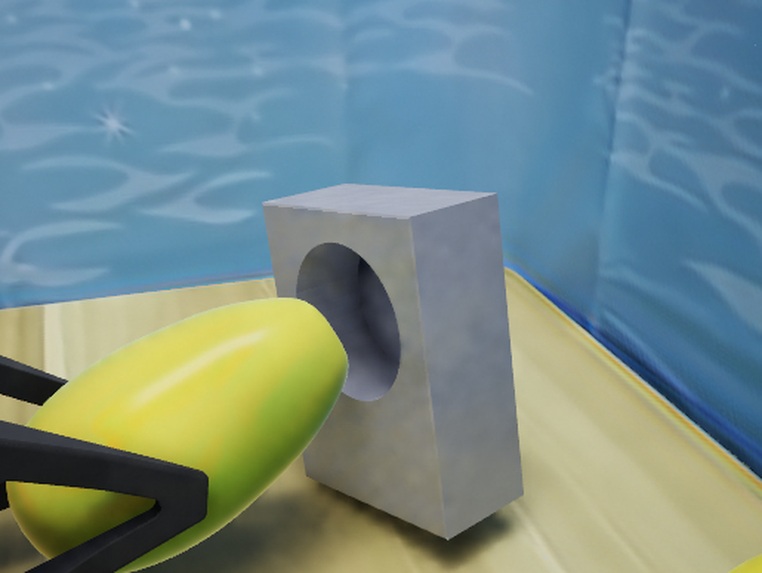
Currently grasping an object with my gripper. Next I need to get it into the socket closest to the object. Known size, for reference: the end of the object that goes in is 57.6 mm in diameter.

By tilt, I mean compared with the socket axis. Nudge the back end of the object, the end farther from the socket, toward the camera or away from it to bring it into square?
Toward the camera
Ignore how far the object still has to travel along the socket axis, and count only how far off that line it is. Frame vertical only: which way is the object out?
Toward the bottom
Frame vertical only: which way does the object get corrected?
Toward the top
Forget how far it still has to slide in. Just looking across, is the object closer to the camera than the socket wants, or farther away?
closer
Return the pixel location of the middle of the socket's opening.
[345, 322]
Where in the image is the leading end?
[327, 333]
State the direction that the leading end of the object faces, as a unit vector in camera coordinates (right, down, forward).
[0.78, -0.53, 0.34]
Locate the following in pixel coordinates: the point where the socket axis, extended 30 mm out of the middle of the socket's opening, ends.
[275, 347]
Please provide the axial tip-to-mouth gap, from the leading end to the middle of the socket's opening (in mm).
10.0 mm
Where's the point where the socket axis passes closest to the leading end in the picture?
[322, 330]
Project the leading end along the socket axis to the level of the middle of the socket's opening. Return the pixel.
[350, 325]
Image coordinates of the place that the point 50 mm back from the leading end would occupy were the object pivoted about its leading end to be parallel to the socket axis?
[200, 378]
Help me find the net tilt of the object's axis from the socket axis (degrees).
23.9°
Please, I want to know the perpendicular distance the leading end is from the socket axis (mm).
2.8 mm
